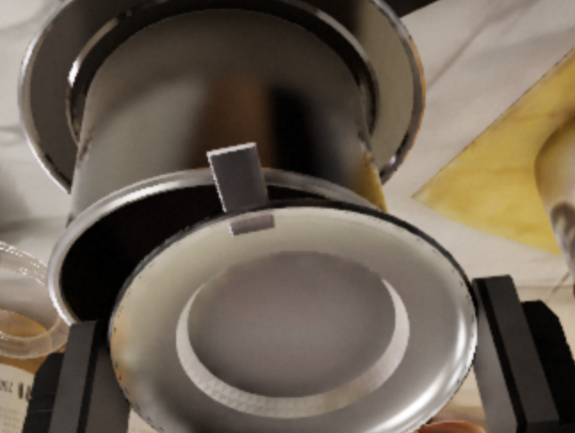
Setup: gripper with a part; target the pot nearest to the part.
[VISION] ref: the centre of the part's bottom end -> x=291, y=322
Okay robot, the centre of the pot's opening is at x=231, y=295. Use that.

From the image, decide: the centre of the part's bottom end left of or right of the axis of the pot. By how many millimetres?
Right, 11.9 mm
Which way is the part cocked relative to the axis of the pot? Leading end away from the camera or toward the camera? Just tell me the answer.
Away
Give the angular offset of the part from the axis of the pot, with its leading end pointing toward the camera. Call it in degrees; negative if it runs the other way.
-16
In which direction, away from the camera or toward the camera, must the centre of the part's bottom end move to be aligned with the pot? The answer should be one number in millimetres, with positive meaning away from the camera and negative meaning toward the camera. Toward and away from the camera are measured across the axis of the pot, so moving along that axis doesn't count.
0.9
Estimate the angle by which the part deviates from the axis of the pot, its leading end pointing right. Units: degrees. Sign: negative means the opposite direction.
1
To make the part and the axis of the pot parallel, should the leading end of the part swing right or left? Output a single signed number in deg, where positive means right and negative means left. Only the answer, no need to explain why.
-1
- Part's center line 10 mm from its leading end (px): x=293, y=357
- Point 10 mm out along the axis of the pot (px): x=233, y=336
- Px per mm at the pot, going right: 4.8
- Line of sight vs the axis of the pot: 57°
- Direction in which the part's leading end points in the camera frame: [-0.03, -0.70, 0.71]
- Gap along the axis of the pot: 8.0 mm
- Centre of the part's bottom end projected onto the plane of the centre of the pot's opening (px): x=288, y=289
